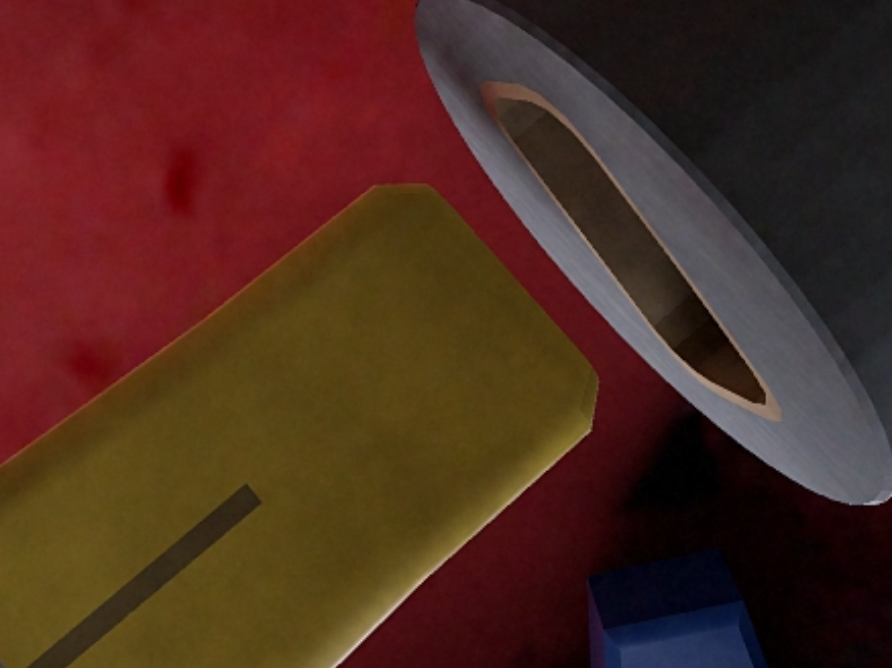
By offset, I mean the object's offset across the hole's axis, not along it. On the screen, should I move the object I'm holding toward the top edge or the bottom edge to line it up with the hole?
bottom
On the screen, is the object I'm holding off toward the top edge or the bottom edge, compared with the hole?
top
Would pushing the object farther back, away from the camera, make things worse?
Yes
